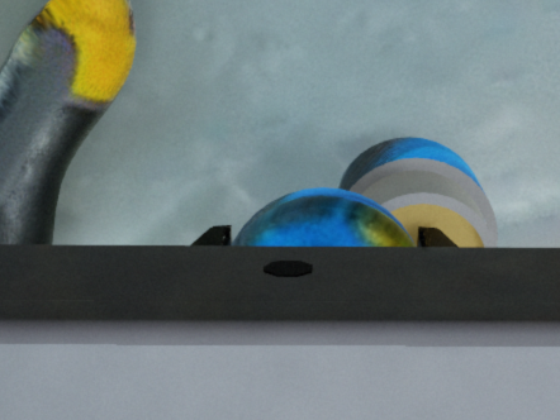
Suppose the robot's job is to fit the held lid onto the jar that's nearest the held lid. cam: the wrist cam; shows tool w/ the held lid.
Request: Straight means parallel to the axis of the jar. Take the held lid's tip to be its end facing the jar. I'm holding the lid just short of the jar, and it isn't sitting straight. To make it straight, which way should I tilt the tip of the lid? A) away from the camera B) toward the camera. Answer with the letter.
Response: B
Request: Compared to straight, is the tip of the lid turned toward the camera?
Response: No
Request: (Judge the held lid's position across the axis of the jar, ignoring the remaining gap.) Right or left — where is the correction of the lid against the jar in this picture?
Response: Right
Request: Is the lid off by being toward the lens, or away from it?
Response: Toward the lens, 2.0 mm.
